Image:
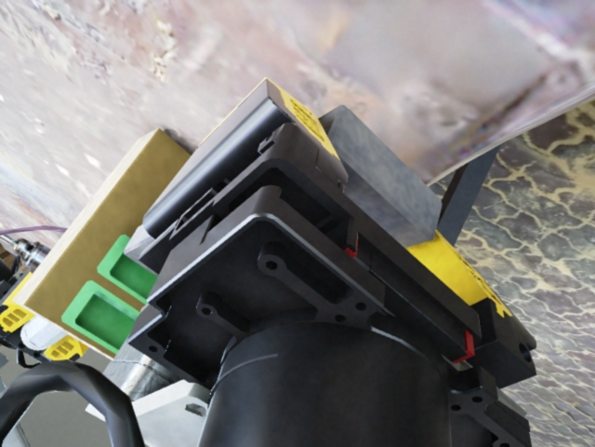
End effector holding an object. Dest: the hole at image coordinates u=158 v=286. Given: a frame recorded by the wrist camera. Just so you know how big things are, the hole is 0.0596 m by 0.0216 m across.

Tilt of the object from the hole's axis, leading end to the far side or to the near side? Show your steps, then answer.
Leading end at (170, 267)
50 mm back along its center line: (213, 249)
If it were straight, that would be at (207, 267)
The difference has a component of 4.7 px to the far side
At about 1.73 px/mm, that's 4.7 / 1.73 = 2.7 mm
Its back end leans asin(2.7 / 50) = 3° that way, so its leading end points to the near side
Answer: near side
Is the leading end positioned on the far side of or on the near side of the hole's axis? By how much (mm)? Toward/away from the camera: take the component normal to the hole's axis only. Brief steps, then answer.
Leading end at (170, 267), hole at (158, 286)
Gap along the axis ≈ 11.4 mm
Pushed straight in, it lands at (163, 267)
Its miss has a component of 2.6 px to the far side
Scale that way ≈ 1.57 px/mm
Offset = 2.6 / 1.57 = 1.7 mm
Answer: 1.7 mm to the far side
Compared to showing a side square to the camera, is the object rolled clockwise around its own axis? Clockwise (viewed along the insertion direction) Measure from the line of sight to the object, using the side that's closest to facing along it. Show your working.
Across its leading end, its midline runs from (129, 239) to (208, 292)
Square to the camera, that would run from (151, 222) to (189, 312)
So it's rolled about 35° counterclockwise
Answer: no
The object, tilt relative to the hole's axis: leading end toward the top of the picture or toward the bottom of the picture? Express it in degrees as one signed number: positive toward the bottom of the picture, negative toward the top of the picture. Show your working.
Leading end at (170, 267)
50 mm back along its center line: (213, 249)
If it were straight, that would be at (207, 267)
The difference has a component of 19.1 px toward the top of the picture
At about 1.92 px/mm, that's 19.1 / 1.92 = 9.9 mm
Its back end leans asin(9.9 / 50) = 11° that way, so its leading end points toward the bottom of the picture
Answer: 11
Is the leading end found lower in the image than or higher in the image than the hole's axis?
higher
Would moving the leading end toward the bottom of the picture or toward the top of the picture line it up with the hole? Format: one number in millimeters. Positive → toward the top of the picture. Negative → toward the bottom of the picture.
-11.7
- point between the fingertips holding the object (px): (357, 176)
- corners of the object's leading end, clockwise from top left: (138, 225), (214, 279), (201, 306), (120, 253)
